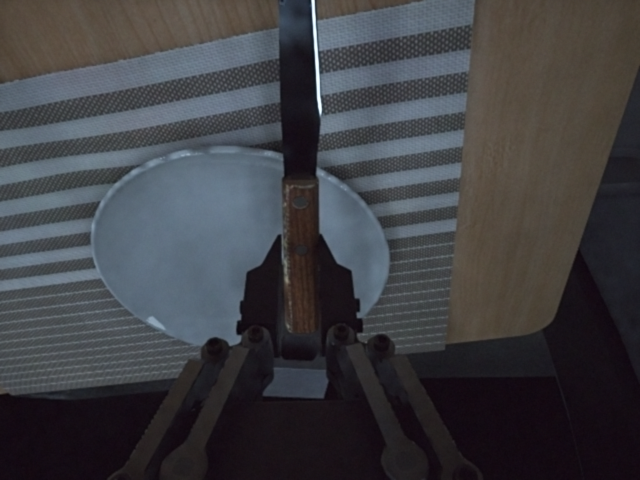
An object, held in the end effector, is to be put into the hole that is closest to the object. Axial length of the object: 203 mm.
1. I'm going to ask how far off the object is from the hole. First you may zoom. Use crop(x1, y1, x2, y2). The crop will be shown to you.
crop(210, 210, 410, 410)
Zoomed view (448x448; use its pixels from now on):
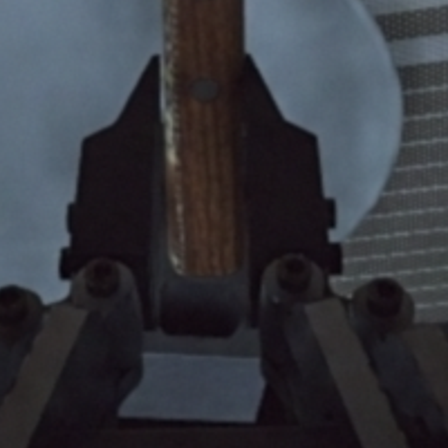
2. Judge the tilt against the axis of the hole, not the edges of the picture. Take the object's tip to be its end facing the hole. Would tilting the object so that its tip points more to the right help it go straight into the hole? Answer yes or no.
no
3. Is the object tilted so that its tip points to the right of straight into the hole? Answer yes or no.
yes
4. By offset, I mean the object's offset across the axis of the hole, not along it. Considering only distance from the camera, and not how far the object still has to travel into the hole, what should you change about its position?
Move it farther from the camera
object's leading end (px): [207, 260]
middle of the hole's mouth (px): [197, 308]
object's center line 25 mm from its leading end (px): [206, 194]
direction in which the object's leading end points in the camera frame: [-0.02, 0.75, 0.66]
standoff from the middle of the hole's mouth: 27 mm
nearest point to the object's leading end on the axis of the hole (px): [208, 249]
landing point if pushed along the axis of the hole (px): [197, 319]
